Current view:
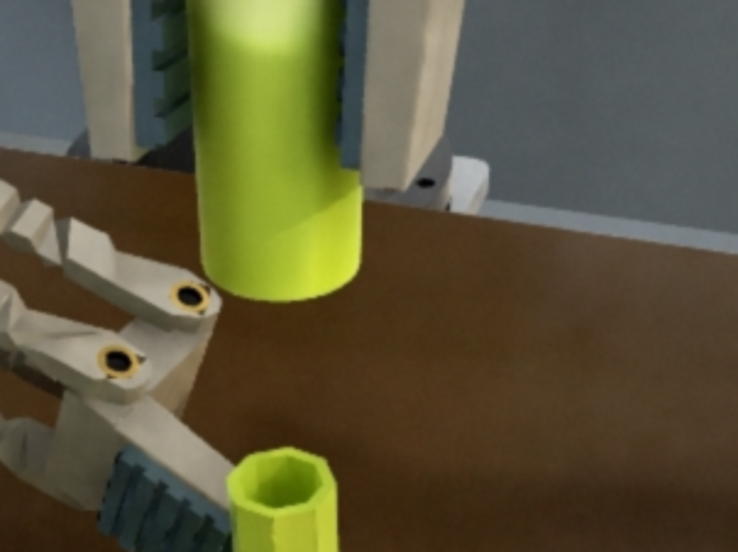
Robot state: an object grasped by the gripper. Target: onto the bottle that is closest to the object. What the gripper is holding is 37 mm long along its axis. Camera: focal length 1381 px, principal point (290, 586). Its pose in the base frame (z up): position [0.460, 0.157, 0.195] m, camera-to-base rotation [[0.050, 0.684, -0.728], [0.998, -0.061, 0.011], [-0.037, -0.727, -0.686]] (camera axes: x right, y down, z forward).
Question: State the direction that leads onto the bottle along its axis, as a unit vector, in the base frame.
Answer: [0.00, 0.00, -1.00]
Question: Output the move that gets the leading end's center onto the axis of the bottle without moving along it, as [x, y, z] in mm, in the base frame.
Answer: [3.9, -1.3, 0.0]
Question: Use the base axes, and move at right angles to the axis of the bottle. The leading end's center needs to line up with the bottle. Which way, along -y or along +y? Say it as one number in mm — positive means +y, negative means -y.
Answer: -1.3
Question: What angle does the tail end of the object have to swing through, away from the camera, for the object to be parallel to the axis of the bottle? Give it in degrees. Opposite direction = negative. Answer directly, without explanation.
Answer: -4
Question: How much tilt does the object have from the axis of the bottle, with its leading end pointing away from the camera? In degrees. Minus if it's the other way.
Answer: -4
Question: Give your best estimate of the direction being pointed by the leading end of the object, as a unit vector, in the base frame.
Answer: [0.07, -0.03, -1.00]
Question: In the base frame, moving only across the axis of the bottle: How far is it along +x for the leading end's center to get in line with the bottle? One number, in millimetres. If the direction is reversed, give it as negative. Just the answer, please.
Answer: 3.9
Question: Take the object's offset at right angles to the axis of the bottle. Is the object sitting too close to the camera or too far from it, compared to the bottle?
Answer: Too far
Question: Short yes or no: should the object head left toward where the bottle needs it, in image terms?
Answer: Yes
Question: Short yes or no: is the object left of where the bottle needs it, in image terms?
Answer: No
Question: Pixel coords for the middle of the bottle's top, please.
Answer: (280, 480)
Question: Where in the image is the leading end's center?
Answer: (281, 267)
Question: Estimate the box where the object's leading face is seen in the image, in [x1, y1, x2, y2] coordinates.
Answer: [202, 232, 359, 304]
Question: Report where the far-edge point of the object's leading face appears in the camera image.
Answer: (278, 232)
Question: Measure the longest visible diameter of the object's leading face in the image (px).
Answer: 157 px
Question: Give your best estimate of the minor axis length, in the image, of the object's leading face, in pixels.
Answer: 71 px
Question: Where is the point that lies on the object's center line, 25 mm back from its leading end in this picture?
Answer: (277, 24)
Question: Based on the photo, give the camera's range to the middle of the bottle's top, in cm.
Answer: 16.2 cm
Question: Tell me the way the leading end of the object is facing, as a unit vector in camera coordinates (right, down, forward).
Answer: [0.01, 0.77, 0.64]
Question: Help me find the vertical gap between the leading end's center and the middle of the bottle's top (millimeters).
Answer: 25.9 mm
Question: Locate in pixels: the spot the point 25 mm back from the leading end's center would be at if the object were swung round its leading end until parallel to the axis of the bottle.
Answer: (269, 31)
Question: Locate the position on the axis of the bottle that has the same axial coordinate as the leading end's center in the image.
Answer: (270, 287)
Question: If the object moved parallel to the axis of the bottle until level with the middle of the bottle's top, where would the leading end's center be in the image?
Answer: (290, 459)
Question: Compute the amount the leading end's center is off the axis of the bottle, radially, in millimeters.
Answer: 4.1 mm
